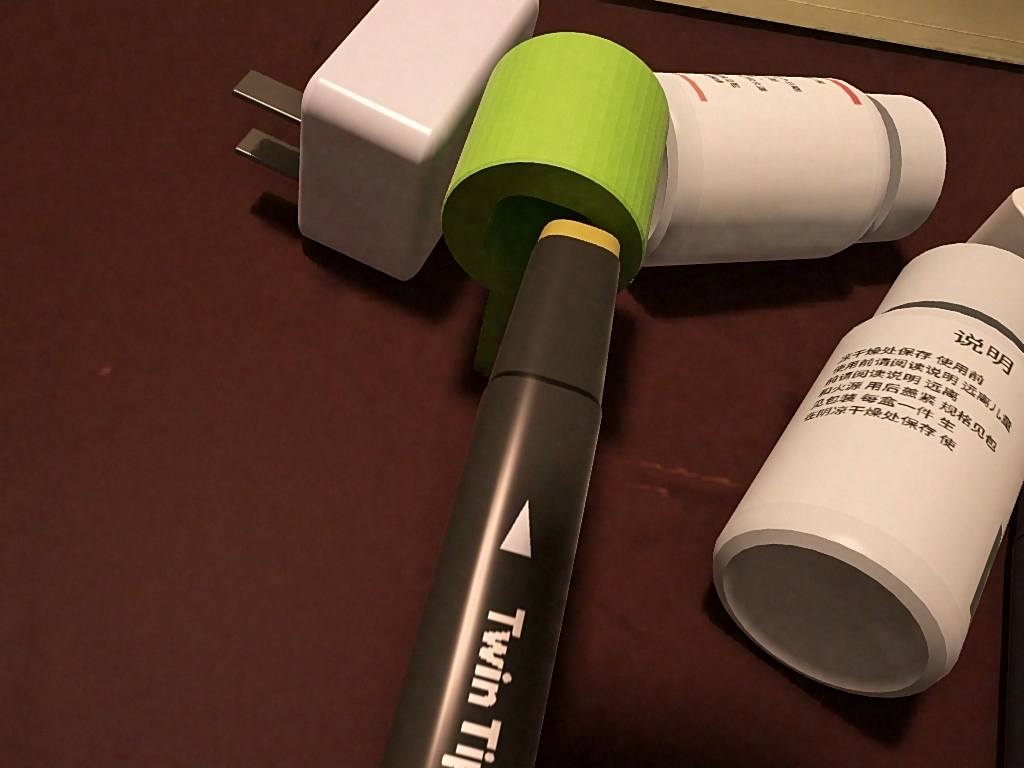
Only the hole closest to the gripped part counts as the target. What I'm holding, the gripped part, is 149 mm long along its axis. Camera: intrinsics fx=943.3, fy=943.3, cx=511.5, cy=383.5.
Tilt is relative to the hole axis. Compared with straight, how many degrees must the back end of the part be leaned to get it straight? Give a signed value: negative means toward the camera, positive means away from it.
-6°
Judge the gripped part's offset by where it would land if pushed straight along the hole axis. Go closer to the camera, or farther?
Farther.
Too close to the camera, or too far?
Too close.
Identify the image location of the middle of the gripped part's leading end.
(578, 245)
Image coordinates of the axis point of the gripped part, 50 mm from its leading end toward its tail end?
(495, 598)
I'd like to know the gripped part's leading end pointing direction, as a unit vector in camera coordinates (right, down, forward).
[0.22, -0.85, 0.47]
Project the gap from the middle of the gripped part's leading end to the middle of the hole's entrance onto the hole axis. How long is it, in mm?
2 mm
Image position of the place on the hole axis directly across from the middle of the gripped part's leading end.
(537, 251)
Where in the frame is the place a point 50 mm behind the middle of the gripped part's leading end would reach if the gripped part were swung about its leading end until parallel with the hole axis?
(495, 582)
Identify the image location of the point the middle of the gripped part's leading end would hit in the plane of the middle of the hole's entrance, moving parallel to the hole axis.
(580, 235)
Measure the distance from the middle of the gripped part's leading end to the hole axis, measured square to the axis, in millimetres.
6 mm
